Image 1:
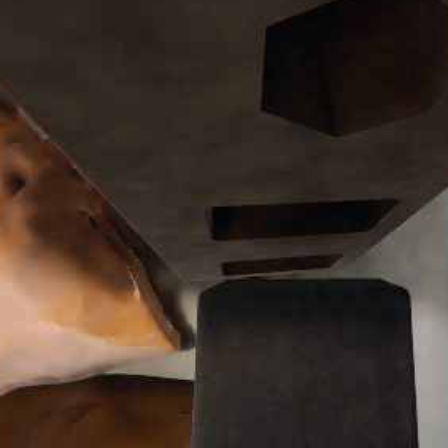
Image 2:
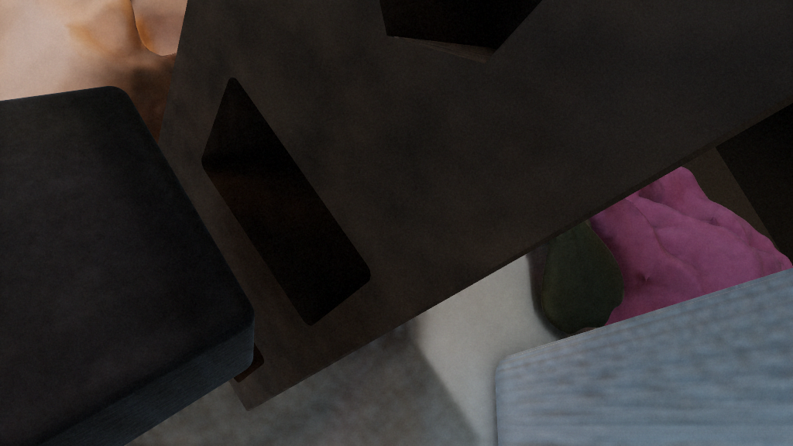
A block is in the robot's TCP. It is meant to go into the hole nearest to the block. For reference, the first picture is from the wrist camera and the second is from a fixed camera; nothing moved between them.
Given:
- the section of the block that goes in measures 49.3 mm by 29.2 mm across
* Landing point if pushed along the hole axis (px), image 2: (273, 205)
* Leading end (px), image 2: (195, 230)
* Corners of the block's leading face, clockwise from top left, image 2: (123, 79), (263, 313), (257, 362), (155, 181)
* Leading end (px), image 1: (304, 282)
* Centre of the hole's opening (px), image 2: (273, 210)
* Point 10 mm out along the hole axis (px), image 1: (303, 256)
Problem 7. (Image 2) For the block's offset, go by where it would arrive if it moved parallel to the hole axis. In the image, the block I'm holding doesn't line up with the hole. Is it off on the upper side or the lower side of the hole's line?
upper
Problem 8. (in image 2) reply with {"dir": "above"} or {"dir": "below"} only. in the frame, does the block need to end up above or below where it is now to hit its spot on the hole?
{"dir": "below"}
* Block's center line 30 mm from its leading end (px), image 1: (305, 403)
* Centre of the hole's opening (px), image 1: (300, 221)
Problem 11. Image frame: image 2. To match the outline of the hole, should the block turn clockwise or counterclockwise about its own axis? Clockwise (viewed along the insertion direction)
Clockwise
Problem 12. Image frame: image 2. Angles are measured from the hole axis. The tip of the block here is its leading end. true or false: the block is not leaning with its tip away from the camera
true
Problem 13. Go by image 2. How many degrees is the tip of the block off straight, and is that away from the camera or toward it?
14°, toward the camera
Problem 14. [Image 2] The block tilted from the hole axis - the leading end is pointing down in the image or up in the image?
Up
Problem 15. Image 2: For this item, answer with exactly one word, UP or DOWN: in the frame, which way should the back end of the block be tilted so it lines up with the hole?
UP
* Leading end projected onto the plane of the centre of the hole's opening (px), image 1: (298, 220)
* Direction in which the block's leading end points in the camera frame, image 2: [0.74, -0.38, 0.56]
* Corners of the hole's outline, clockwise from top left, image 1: (202, 207), (403, 198), (367, 231), (212, 241)
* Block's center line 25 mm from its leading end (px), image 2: (15, 297)
